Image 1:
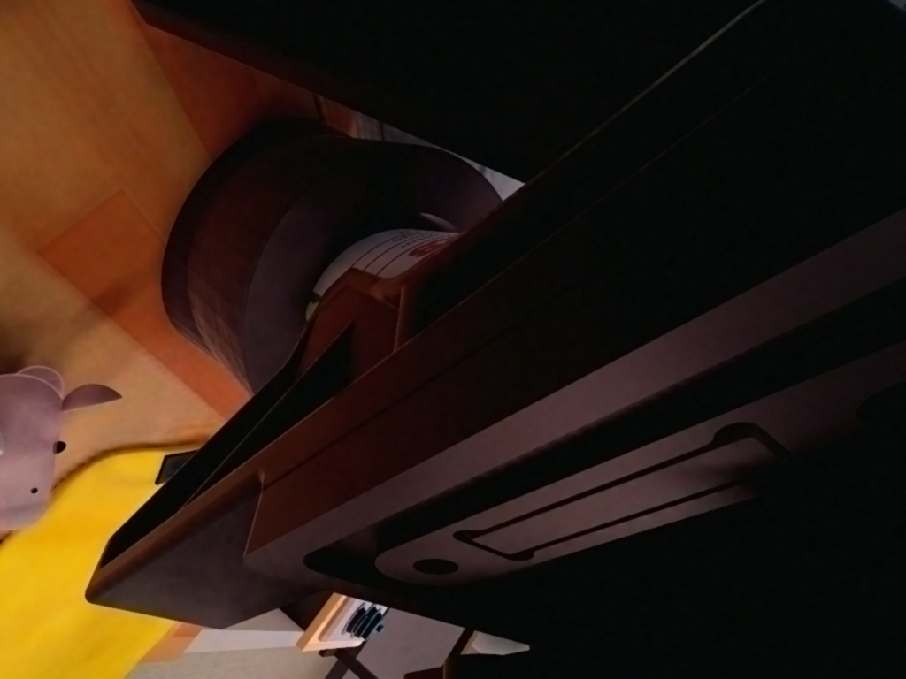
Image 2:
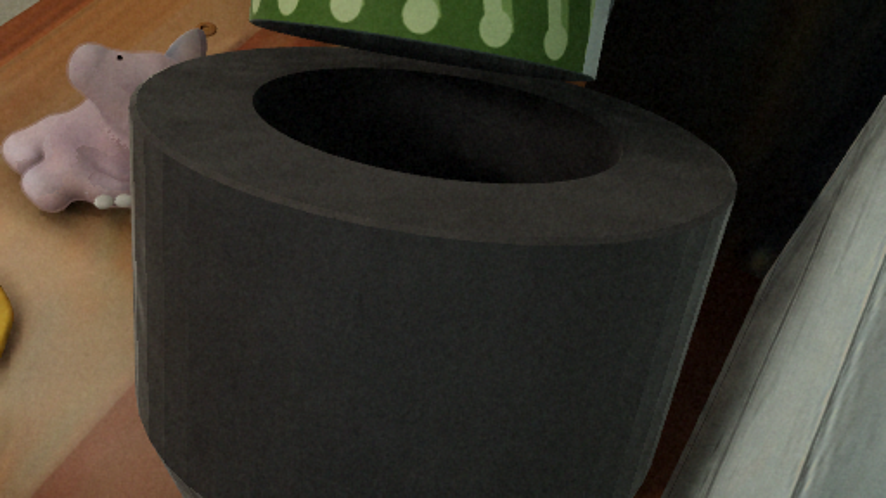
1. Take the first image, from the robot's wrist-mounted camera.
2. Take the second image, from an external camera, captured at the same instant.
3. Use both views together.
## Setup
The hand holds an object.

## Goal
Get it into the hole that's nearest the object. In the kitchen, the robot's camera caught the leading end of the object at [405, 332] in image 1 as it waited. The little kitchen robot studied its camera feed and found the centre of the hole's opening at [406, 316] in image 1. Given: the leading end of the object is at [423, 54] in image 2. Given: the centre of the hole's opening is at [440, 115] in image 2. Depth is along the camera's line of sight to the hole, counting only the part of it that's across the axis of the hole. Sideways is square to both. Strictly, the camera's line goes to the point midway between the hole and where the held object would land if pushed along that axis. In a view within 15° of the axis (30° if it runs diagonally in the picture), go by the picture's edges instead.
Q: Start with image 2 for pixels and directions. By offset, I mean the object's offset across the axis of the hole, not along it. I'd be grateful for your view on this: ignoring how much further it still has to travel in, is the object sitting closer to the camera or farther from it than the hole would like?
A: farther
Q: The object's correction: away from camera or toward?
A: Toward the camera.
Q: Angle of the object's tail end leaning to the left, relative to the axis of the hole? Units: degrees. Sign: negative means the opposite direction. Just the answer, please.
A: -1
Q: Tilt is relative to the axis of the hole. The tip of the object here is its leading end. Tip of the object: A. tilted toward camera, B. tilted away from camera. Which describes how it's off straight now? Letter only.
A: A
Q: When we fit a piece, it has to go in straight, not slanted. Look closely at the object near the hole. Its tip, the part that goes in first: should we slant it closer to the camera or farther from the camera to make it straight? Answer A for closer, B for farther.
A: B
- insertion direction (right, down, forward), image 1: [-0.61, -0.32, 0.72]
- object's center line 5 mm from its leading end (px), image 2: [427, 27]
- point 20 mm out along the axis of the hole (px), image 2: [455, 8]
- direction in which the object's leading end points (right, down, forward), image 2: [-0.16, 0.97, 0.18]
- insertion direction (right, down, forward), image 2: [-0.14, 0.90, 0.42]
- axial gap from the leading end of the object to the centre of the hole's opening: 10 mm
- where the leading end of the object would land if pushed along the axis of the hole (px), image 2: [417, 105]
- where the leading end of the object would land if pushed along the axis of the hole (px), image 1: [389, 323]
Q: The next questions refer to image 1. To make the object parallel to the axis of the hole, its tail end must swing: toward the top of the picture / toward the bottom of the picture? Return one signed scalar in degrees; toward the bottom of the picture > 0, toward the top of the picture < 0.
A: 1
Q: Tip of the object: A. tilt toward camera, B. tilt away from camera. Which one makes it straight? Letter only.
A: A
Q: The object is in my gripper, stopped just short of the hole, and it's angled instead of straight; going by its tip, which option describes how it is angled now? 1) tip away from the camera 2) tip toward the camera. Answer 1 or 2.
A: 1
